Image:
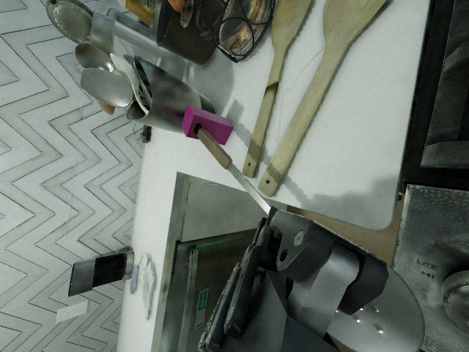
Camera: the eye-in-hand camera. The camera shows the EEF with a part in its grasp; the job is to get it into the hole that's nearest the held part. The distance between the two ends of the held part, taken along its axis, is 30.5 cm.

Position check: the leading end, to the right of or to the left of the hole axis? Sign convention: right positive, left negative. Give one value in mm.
1

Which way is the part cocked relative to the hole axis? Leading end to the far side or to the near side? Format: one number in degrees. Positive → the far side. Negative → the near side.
-3.1

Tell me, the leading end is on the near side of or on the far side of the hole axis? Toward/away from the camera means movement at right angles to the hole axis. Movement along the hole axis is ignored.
Far side

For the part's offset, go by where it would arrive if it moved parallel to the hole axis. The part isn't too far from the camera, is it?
Yes, it is.
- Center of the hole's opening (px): [197, 128]
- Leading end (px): [199, 131]
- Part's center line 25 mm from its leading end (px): [206, 139]
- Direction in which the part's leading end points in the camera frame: [-0.56, -0.64, 0.53]
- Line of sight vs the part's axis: 37.4°

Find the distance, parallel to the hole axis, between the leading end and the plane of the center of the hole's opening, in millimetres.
Unclear at this size: roughly 0 to 10 mm. A closer look would settle it.
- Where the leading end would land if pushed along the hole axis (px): [199, 130]
